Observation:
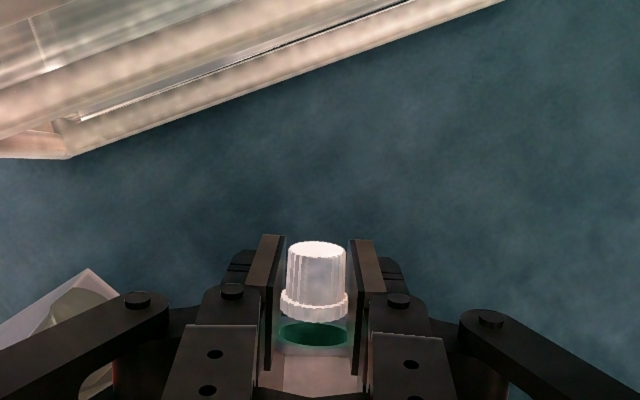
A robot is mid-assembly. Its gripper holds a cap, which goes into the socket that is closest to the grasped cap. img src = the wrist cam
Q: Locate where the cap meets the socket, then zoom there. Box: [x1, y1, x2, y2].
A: [200, 210, 390, 400]
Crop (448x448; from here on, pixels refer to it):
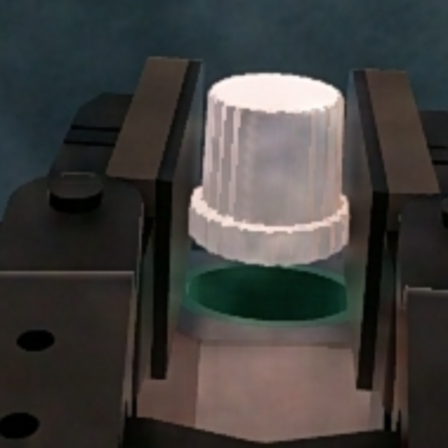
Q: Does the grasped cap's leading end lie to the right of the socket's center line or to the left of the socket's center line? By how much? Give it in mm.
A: Left, 0.6 mm
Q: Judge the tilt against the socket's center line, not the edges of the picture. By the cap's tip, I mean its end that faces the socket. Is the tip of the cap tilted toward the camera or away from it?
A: away
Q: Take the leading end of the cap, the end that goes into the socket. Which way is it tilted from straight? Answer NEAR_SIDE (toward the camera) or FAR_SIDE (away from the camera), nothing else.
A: FAR_SIDE
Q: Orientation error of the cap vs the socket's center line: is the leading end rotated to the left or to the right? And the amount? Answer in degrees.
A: Right, 1°
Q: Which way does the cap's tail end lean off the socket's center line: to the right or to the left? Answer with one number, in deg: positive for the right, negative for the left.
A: -1
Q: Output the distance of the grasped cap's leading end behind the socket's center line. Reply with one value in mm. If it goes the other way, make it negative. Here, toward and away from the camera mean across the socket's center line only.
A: -5.4
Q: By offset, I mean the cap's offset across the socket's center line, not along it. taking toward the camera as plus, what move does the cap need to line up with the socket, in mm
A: -5.4 mm
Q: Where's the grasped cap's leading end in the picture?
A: (268, 232)
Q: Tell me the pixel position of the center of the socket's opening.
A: (269, 291)
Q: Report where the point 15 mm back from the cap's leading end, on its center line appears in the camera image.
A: (275, 111)
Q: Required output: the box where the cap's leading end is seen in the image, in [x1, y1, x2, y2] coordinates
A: [186, 201, 350, 268]
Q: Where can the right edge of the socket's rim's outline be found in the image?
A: (353, 297)
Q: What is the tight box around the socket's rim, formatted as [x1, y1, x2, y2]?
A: [185, 265, 353, 321]
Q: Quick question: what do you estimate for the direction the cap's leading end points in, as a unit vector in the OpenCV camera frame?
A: [-0.05, 0.98, 0.20]
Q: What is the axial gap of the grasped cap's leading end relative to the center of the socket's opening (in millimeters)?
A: 8.9 mm
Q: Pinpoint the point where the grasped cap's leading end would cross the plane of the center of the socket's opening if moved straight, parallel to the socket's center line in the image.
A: (264, 306)
